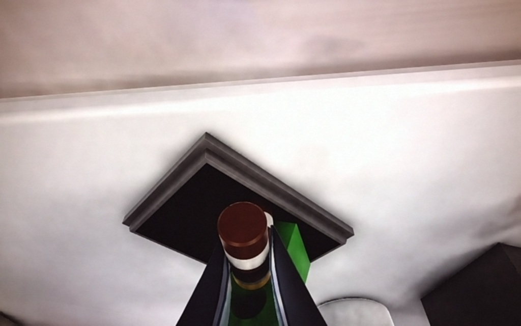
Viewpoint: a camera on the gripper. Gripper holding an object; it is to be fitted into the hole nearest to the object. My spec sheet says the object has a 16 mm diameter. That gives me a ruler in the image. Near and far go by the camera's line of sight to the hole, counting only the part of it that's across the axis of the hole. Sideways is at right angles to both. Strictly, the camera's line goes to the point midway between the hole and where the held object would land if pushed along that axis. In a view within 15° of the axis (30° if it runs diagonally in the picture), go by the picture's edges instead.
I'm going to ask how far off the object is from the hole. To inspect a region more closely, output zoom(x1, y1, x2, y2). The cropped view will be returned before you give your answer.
zoom(160, 146, 340, 326)
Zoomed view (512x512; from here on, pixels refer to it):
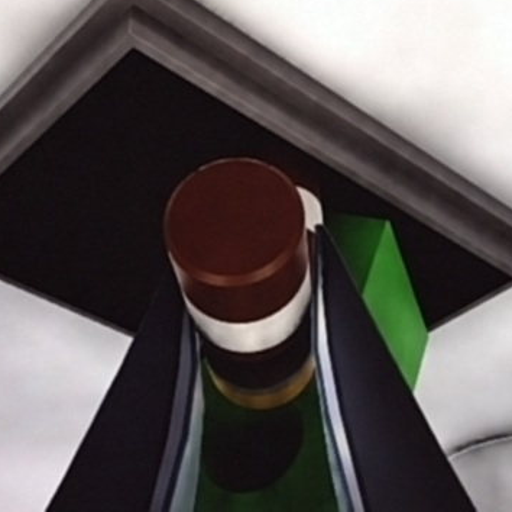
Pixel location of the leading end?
[262, 354]
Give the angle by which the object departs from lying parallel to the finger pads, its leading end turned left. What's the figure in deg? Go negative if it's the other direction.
-1.1
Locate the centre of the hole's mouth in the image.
[248, 433]
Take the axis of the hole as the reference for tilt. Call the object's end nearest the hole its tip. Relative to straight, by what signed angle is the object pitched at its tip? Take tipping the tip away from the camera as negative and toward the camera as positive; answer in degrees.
-15.0°
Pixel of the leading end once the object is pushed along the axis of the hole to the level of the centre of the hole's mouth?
[303, 425]
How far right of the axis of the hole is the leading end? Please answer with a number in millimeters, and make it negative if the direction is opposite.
8.2
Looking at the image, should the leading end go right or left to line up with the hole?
Left
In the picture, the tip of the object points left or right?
left
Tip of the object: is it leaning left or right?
Left.
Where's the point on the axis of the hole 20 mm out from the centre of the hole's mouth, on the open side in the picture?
[208, 374]
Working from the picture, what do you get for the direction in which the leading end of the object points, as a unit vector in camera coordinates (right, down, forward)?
[0.06, 0.62, 0.78]
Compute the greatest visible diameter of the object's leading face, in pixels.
110 px
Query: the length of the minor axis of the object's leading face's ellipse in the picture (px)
105 px
